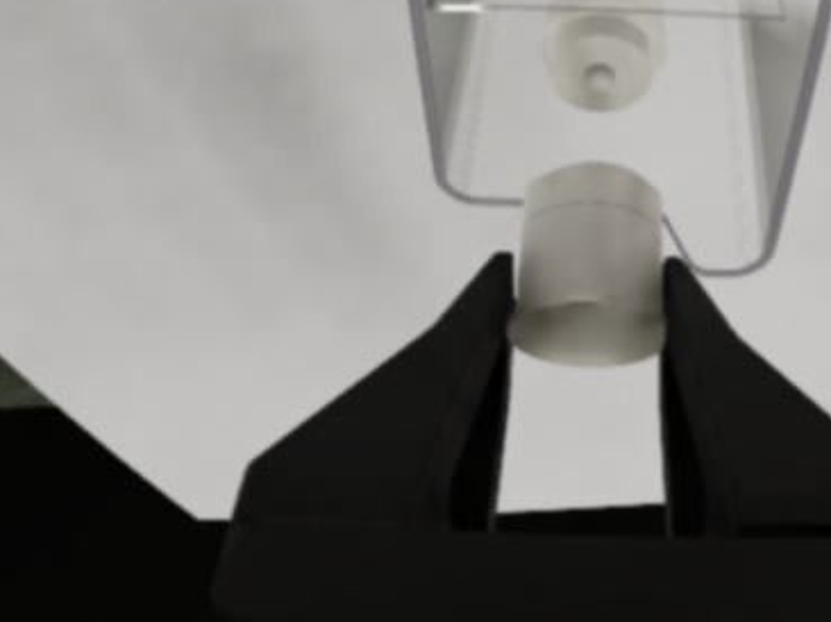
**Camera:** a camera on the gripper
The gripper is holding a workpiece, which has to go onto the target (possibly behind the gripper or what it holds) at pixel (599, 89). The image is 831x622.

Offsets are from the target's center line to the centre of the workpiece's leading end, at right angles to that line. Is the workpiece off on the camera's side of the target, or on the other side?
the other side
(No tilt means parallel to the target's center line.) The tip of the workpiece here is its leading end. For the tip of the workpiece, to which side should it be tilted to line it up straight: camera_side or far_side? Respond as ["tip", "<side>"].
["tip", "far_side"]
